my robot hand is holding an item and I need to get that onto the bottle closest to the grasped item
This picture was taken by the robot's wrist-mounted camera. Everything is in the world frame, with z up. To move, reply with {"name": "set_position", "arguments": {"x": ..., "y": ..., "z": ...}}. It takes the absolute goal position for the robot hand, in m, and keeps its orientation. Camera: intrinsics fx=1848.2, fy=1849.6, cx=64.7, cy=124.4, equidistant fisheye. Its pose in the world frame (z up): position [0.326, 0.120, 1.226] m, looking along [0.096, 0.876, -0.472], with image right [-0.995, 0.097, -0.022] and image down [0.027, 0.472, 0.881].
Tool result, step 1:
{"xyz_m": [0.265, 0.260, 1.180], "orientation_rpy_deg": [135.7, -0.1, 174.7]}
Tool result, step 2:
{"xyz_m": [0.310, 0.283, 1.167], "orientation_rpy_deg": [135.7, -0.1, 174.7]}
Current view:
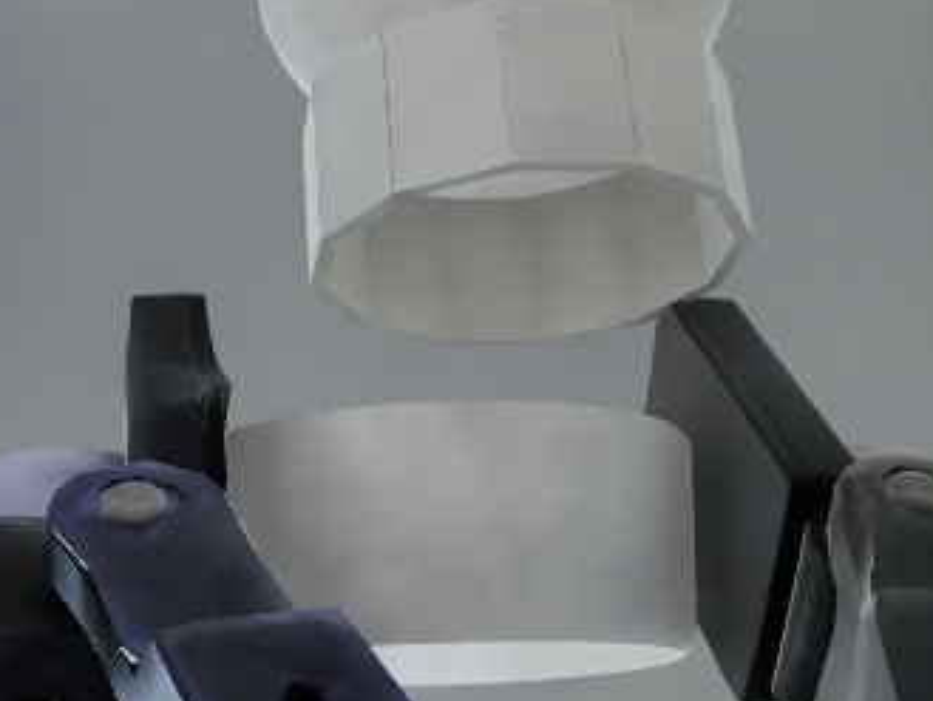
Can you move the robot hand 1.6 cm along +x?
{"name": "set_position", "arguments": {"x": 0.326, "y": 0.283, "z": 1.167}}

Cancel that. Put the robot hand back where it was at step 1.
{"name": "set_position", "arguments": {"x": 0.265, "y": 0.260, "z": 1.180}}
